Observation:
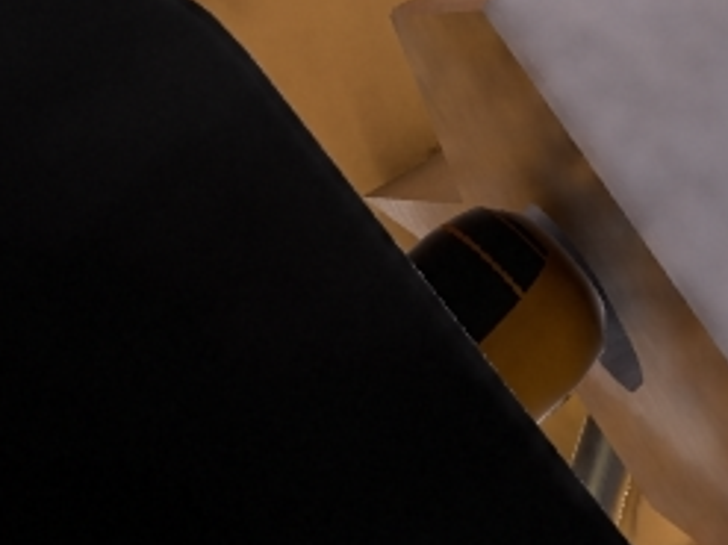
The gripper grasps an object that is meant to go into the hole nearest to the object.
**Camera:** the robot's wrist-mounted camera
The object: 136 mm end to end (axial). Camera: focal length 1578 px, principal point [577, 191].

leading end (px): [564, 258]
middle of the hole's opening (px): [581, 299]
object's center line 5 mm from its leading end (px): [514, 302]
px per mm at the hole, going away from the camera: 2.7
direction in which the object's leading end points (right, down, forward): [0.73, -0.64, 0.24]
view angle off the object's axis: 78 degrees
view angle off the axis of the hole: 78 degrees
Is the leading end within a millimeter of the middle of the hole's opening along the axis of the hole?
yes
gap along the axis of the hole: 0.6 mm
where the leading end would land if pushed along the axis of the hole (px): [570, 255]
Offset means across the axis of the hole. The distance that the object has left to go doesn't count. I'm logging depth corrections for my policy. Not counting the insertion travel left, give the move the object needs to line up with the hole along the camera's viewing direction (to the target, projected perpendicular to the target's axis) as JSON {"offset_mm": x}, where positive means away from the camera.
{"offset_mm": 5.0}
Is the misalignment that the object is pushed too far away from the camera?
No
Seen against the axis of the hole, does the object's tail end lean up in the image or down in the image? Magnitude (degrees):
down, 10 degrees
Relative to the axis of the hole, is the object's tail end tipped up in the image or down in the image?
down
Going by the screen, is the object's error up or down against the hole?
The error is up on the screen.
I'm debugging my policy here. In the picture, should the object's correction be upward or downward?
Downward
